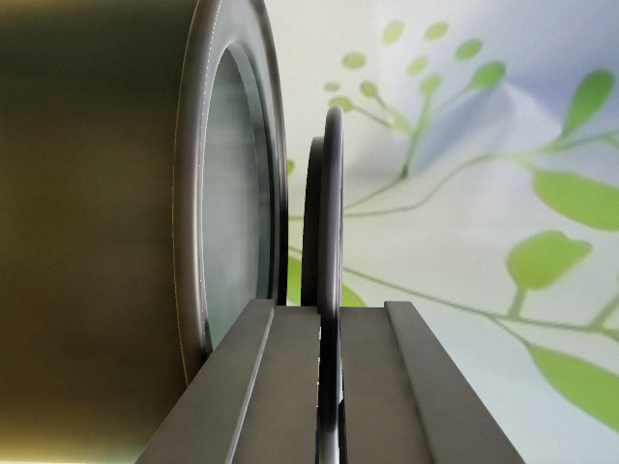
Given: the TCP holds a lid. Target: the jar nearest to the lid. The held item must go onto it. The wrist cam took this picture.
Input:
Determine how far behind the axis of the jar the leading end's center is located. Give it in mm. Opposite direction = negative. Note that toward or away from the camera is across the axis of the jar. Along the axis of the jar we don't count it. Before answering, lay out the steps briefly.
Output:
Leading end at [313, 290], jar at [262, 221]
Gap along the axis ≈ 10.7 mm
Pushed straight on, it lands at [269, 290]
Its miss has a component of 7.9 px away from the viewer
Scale that way ≈ 0.67 px/mm
Offset = 7.9 / 0.67 = 11.8 mm
Final answer: 11.8
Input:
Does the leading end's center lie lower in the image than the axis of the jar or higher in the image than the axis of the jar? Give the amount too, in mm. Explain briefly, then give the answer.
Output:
Leading end at [313, 290], jar at [262, 221]
Gap along the axis ≈ 10.7 mm
Pushed straight on, it lands at [269, 290]
Its miss has a component of 68.8 px toward the bottom of the picture
Scale that way ≈ 4.32 px/mm
Offset = 68.8 / 4.32 = 15.9 mm
Final answer: lower, 15.9 mm
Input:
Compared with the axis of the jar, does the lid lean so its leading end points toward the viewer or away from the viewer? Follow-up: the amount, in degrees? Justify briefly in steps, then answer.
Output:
If it were straight, the lid would be seen about 86° from end-on
It's seen about 86° from end-on
Its rear end leans 86 - 86 = 0°
Final answer: 0°
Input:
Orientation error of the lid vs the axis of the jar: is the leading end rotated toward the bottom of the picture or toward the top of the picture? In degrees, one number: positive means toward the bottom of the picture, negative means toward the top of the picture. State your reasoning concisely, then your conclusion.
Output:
Leading end at [313, 290]
10 mm back along its center line: [355, 291]
If it were straight, that would be at [355, 291]
The difference has a component of 0.7 px toward the bottom of the picture
At about 4.2 px/mm, that's 0.7 / 4.2 = 0.2 mm
Its rear end leans asin(0.2 / 10) = 1° that way, so its leading end points toward the top of the picture
Final answer: -1
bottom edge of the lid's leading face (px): [311, 447]
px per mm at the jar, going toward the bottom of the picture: 4.5
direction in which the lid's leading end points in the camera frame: [-1.00, -0.02, 0.07]
